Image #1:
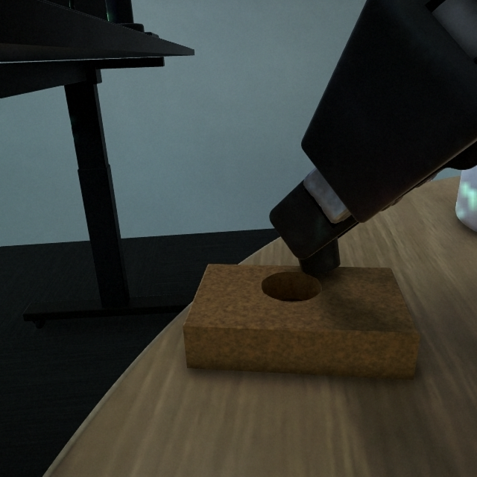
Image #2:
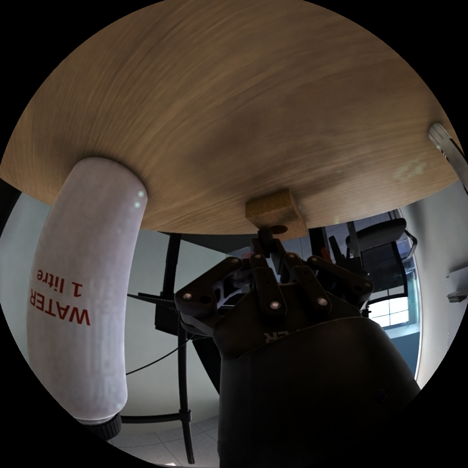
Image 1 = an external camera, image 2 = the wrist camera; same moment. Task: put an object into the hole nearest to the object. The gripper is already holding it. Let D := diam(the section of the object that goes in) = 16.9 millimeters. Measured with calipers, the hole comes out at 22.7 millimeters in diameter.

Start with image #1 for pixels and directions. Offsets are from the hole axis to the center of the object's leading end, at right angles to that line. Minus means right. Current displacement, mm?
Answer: -11.0 mm
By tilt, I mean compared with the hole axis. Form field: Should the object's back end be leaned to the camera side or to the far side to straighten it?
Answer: The back end should be leaned 7° to the camera side.
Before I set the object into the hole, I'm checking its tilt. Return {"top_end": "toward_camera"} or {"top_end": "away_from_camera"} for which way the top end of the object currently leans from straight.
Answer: {"top_end": "away_from_camera"}
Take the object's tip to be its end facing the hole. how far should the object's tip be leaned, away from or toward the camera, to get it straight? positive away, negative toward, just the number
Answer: +7°
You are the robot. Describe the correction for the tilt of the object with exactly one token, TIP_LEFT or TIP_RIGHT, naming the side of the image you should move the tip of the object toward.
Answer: TIP_LEFT
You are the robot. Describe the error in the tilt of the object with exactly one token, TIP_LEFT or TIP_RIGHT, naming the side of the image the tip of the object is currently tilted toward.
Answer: TIP_RIGHT
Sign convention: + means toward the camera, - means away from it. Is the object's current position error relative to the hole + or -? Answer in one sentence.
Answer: The error is -.
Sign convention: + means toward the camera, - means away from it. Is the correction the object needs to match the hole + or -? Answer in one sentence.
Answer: The correction is +.
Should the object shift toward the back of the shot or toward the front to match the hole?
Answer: Toward the front
